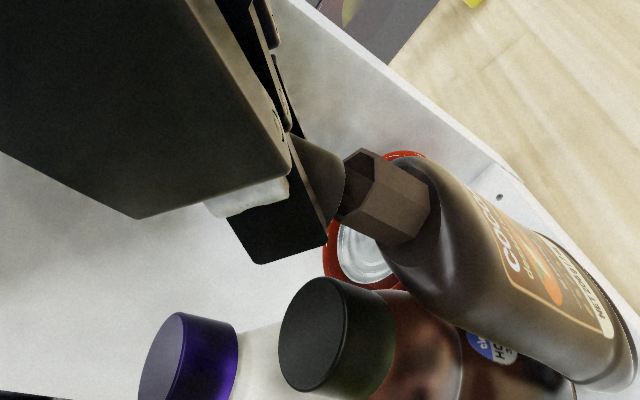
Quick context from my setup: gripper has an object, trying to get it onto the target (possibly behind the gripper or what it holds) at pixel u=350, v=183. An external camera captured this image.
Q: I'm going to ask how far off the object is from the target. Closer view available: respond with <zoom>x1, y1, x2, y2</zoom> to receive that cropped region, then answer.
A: <zoom>230, 110, 440, 320</zoom>
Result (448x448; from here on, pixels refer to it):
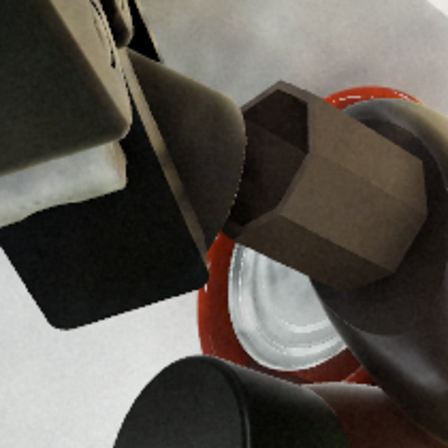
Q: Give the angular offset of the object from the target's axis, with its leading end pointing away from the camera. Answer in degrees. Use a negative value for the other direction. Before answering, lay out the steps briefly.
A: If it were straight, the object would be seen about 60° from end-on
It's seen about 65° from end-on
Its rear end leans 65 - 60 = 5° further from the camera, so its leading end points nearer to the camera
Answer: -5
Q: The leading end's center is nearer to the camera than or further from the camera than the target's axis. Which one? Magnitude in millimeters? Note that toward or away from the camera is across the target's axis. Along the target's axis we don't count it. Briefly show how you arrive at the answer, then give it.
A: Leading end at (185, 191), target at (256, 157)
Gap along the axis ≈ 6.1 mm
Pushed straight on, it lands at (217, 206)
Its miss has a component of 12.3 px further from the camera
Scale that way ≈ 3.69 px/mm
Offset = 12.3 / 3.69 = 3.3 mm
Answer: further, 3.3 mm
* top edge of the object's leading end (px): (227, 94)
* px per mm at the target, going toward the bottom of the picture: 6.9
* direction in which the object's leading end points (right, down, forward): [0.84, 0.33, 0.44]
